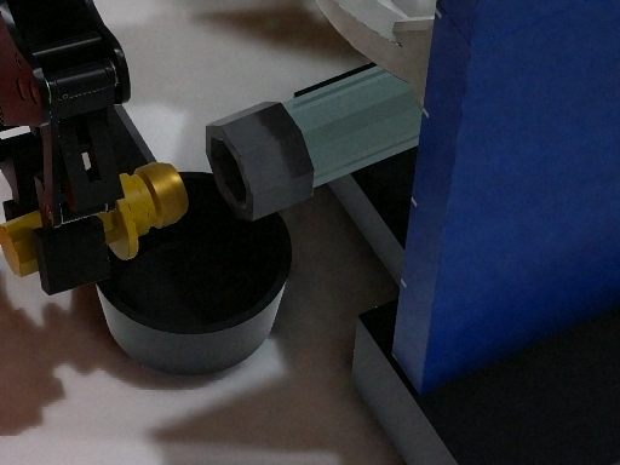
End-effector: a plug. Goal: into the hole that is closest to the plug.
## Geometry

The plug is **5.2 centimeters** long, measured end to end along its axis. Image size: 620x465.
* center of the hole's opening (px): (228, 173)
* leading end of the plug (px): (177, 187)
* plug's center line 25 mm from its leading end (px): (97, 217)
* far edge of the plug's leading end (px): (169, 190)
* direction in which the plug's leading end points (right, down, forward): [0.87, -0.35, 0.34]
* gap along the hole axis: 15.9 mm
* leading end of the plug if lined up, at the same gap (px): (178, 193)
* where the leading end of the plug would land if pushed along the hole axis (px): (226, 167)

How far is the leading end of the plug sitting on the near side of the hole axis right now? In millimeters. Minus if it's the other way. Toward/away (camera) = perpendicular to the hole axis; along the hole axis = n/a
0.8

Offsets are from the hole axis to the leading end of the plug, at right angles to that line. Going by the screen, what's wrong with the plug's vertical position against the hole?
It's high

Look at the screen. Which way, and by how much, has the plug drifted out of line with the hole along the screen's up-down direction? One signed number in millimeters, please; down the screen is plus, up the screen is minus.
-1.6 mm
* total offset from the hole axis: 1.8 mm
